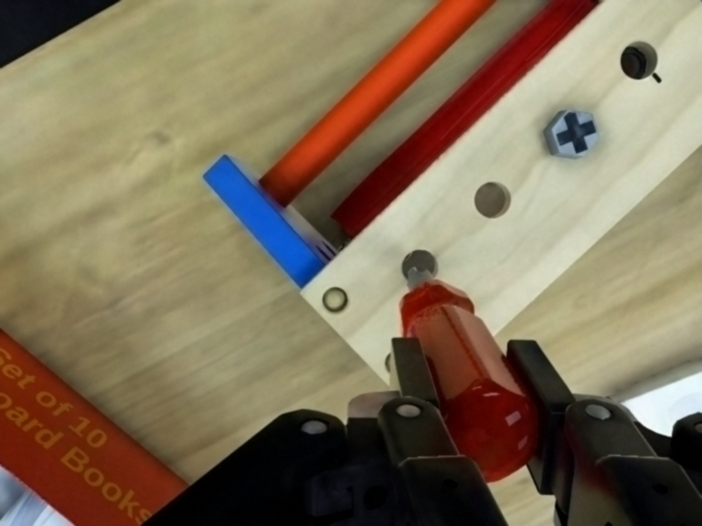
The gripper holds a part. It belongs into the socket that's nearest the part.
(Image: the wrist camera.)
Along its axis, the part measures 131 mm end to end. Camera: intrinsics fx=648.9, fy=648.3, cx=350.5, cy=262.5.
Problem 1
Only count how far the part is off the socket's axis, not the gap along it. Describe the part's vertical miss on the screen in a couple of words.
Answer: Too far down
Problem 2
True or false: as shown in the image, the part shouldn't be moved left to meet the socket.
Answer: True
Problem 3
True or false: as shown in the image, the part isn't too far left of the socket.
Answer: False
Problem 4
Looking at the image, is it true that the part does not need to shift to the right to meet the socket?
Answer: No
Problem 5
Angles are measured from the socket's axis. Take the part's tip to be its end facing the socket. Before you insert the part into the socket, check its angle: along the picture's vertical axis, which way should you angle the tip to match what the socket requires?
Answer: Down
